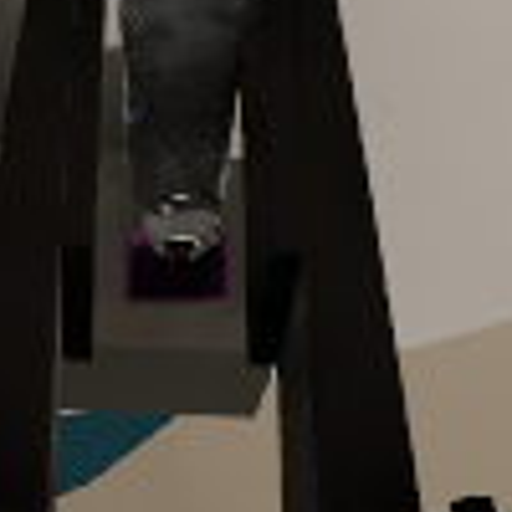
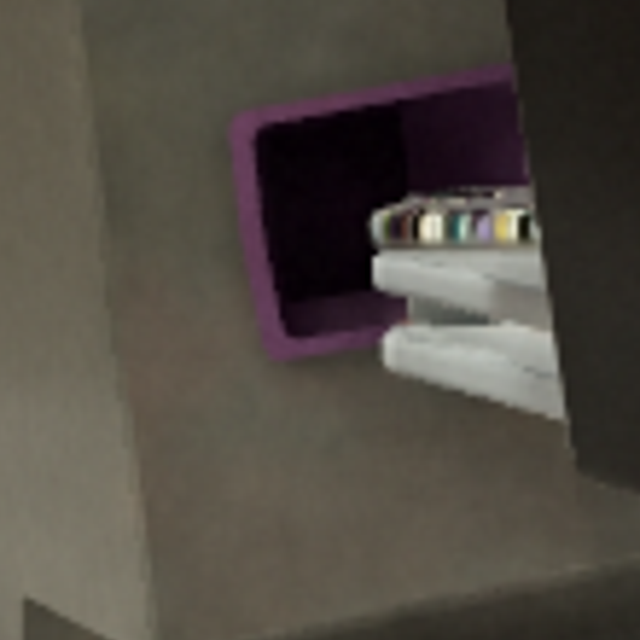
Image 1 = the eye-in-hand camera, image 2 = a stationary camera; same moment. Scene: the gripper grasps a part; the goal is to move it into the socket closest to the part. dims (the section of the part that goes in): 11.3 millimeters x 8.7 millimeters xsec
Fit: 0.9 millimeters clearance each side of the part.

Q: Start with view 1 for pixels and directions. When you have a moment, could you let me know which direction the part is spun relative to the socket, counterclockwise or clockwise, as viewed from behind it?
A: Clockwise
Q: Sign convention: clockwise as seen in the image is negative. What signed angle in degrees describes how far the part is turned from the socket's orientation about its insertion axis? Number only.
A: -3
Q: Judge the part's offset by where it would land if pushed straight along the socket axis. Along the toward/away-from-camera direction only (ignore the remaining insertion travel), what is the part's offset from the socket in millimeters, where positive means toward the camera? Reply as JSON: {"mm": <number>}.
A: {"mm": -2.8}
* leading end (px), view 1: (180, 238)
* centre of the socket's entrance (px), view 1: (177, 266)
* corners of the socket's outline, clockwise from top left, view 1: (129, 230), (225, 235), (226, 303), (128, 298)
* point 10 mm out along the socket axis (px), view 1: (186, 230)
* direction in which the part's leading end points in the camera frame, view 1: [0.00, 0.64, 0.77]
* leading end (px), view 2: (429, 271)
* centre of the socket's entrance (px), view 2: (401, 207)
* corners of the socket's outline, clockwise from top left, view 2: (248, 111), (520, 79), (545, 299), (276, 342)
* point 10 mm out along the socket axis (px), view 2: (484, 214)
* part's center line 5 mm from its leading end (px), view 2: (481, 276)
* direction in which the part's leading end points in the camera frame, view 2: [-0.62, -0.03, 0.78]
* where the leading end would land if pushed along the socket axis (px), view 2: (407, 268)
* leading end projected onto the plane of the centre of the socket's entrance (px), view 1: (177, 248)
